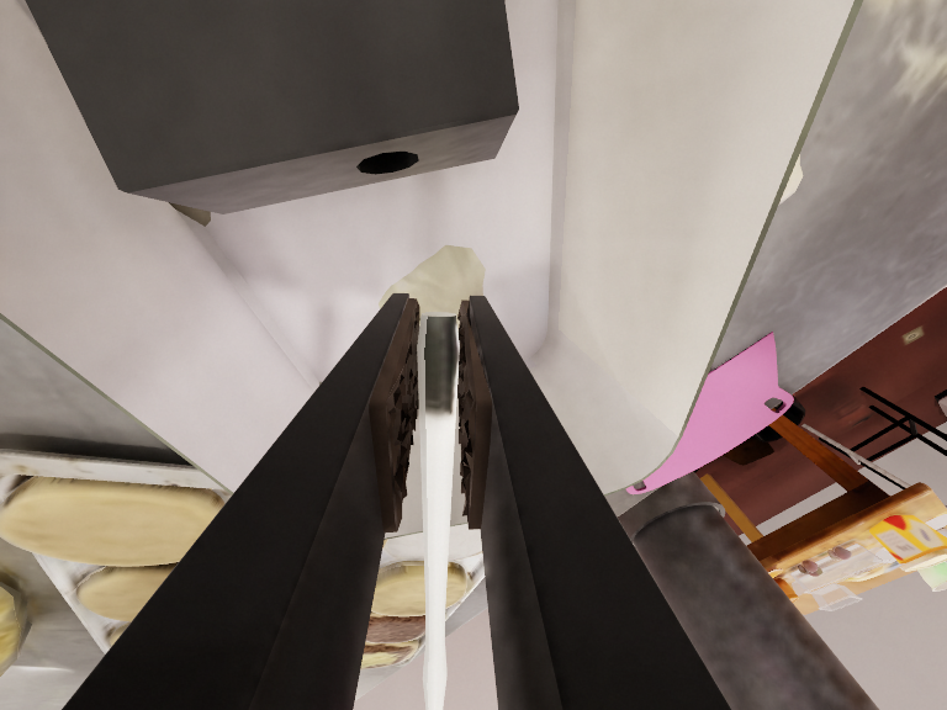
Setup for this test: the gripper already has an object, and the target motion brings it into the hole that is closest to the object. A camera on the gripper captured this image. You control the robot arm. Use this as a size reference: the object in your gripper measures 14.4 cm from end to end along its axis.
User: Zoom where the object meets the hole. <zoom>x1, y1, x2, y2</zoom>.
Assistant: <zoom>210, 40, 640, 470</zoom>
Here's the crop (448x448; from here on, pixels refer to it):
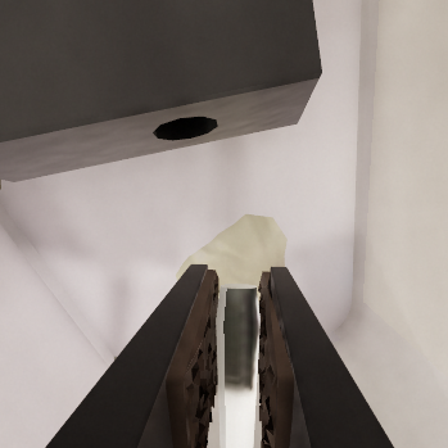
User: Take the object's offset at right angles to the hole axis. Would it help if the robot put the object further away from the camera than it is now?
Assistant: No
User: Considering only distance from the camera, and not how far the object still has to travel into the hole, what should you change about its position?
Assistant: Move it closer to the camera
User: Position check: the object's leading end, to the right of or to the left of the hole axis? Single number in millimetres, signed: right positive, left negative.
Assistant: +3
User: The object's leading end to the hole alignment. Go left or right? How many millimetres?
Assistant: 3 mm left
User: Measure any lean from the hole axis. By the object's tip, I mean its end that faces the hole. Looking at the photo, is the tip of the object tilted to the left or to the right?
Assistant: To the right.
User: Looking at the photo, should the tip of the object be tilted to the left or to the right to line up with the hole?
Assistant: To the left.
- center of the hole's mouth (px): (186, 129)
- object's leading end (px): (238, 285)
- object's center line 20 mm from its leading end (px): (237, 372)
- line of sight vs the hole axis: 74 degrees
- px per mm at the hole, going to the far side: 1.9
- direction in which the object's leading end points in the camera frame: [0.04, -0.96, -0.26]
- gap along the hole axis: 30 mm
